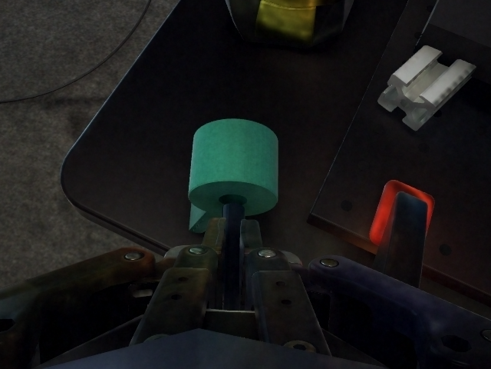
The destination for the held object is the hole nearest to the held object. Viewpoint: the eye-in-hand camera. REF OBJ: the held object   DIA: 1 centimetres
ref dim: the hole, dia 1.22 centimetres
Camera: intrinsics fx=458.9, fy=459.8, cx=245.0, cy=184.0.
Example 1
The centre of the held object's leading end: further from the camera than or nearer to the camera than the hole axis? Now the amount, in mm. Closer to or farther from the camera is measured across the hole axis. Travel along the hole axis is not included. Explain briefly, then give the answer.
Leading end at x=233, y=208, hole at x=233, y=200
Gap along the axis ≈ 2.8 mm
Pushed straight in, it lands at x=233, y=202
Its miss has a component of 2.0 px further from the camera
Scale that way ≈ 0.93 px/mm
Offset = 2.0 / 0.93 = 2.2 mm
Answer: Further, 2.2 mm
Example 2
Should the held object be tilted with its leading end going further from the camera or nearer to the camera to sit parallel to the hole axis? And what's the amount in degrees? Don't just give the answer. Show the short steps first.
Leading end at x=233, y=208
30 mm back along its center line: x=231, y=275
If it were straight, that would be at x=230, y=278
The difference has a component of 1.9 px nearer to the camera
At about 0.62 px/mm, that's 1.9 / 0.62 = 3.1 mm
Its rear end leans asin(3.1 / 30) = 6° that way, so its leading end points further from the camera
Answer: Nearer, 6°
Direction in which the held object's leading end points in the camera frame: [0.02, -0.85, 0.52]
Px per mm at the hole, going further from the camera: 0.9
